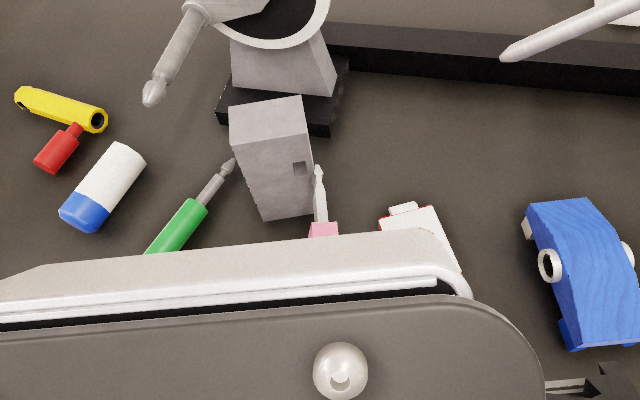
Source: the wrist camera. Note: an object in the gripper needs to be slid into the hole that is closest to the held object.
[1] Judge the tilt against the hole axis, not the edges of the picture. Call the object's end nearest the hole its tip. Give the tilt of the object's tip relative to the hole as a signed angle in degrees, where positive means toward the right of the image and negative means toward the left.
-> +3.2°
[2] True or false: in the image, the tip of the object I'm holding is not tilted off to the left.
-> True
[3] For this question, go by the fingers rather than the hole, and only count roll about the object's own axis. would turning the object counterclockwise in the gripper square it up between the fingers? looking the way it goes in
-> yes
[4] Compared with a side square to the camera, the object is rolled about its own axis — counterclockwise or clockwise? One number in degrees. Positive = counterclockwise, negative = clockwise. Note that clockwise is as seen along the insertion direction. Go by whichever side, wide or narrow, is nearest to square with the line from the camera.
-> -9.9
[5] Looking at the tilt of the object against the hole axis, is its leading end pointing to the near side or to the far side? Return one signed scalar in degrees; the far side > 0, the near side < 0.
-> -1.2
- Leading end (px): (316, 168)
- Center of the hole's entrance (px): (299, 168)
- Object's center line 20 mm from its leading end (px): (319, 201)
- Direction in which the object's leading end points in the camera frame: [-0.08, -0.86, 0.50]
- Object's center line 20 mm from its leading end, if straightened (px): (321, 200)
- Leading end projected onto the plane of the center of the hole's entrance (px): (316, 167)
